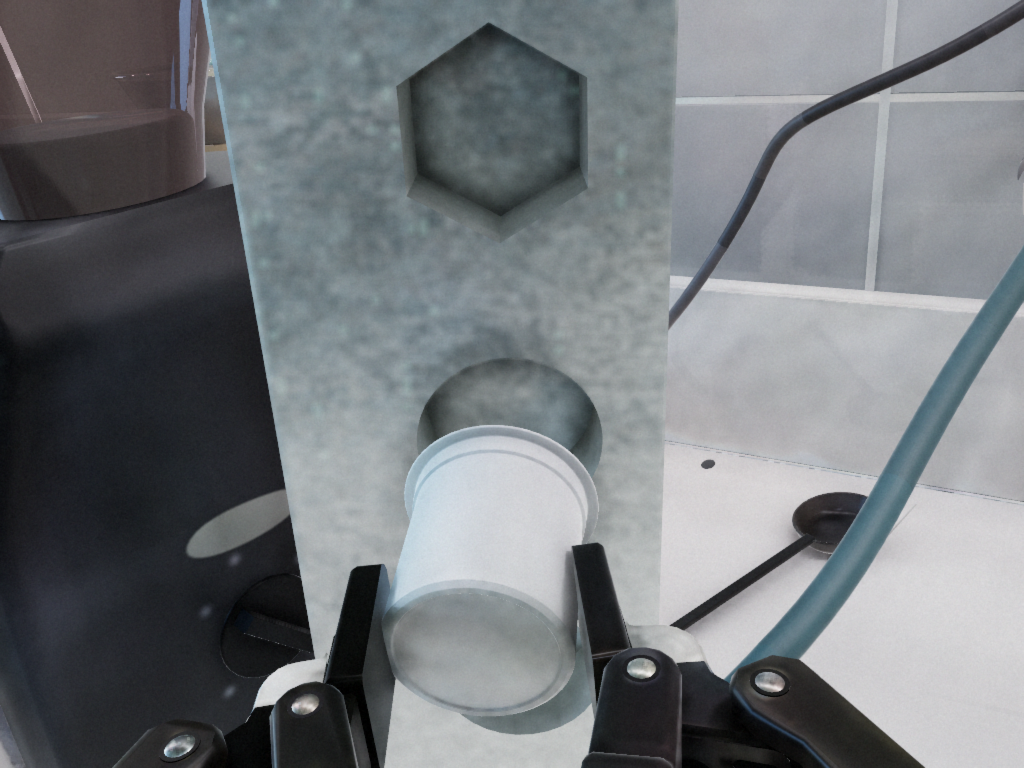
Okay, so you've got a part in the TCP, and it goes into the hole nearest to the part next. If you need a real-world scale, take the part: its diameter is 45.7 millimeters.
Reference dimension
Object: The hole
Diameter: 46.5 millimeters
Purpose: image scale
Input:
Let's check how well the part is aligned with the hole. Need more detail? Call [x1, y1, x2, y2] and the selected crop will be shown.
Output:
[260, 250, 750, 740]
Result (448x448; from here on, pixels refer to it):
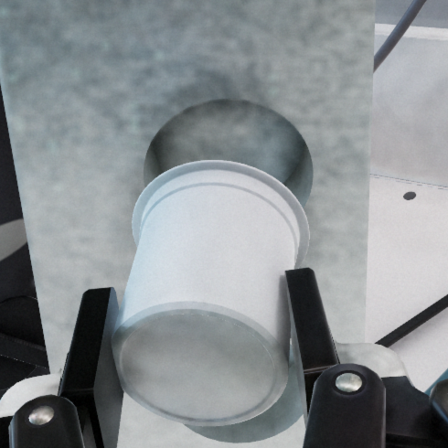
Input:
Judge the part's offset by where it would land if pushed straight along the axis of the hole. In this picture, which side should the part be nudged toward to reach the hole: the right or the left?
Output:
It should be nudged toward the right.
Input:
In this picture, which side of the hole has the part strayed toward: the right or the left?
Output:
It has strayed toward the left.
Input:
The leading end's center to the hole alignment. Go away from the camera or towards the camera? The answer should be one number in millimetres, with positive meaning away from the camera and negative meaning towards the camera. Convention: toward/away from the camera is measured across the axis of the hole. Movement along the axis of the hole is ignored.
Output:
-6
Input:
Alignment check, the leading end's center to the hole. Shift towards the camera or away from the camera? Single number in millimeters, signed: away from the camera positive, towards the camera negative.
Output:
-6
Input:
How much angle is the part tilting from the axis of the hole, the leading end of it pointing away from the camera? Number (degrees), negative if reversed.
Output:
-8
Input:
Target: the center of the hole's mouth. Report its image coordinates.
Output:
[228, 176]
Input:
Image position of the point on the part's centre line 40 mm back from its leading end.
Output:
[200, 349]
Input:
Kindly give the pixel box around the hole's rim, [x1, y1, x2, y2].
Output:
[144, 98, 313, 248]
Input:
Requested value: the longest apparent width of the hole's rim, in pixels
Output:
170 px
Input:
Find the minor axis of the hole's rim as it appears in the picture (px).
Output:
149 px
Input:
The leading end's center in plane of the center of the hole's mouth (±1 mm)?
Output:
no
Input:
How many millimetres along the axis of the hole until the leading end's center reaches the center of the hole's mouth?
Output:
17 mm
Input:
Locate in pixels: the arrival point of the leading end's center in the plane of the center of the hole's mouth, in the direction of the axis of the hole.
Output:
[221, 197]
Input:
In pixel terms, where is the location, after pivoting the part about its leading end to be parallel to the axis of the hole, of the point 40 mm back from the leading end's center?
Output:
[218, 330]
